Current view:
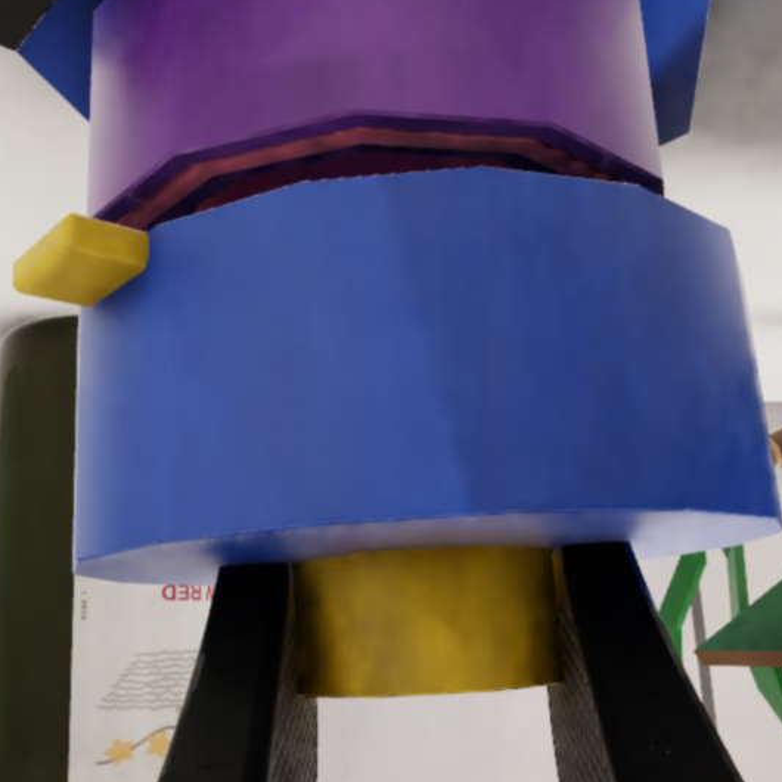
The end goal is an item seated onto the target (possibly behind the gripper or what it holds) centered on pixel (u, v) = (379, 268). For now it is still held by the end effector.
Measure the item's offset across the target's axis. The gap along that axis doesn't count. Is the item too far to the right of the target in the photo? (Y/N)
Y

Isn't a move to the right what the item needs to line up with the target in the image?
No

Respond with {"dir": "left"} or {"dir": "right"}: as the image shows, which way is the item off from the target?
{"dir": "right"}

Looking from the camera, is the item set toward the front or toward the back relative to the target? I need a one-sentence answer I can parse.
It is set toward the back.

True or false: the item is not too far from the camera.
False
